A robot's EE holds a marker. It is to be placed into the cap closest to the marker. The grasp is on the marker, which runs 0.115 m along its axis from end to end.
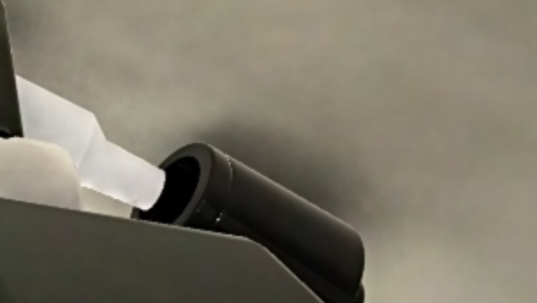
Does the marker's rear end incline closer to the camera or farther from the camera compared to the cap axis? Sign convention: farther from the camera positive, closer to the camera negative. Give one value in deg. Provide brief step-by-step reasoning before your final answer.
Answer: If it were straight, the marker would be seen about 64° from end-on
It's seen about 70° from end-on
Its rear end leans 70 - 64 = 6° farther from the camera, so its leading end points closer to the camera
So: +6

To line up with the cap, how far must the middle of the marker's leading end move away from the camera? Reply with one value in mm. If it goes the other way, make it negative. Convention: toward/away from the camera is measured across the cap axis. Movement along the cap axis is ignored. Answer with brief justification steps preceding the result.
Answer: Leading end at (160, 193), cap at (168, 195)
Gap along the axis ≈ 1.0 mm
Pushed straight in, it lands at (166, 197)
Its miss has a component of 0.2 px farther from the camera
Scale that way ≈ 3.77 px/mm
Offset = 0.2 / 3.77 = 0.1 mm
So: -0.1

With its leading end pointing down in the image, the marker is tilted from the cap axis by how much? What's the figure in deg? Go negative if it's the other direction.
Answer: -8
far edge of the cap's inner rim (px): (151, 184)
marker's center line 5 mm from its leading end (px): (124, 176)
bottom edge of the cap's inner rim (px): (142, 233)
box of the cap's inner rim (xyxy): [138, 155, 200, 235]
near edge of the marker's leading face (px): (167, 198)
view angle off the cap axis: 64 deg
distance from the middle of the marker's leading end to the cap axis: 0.3 mm
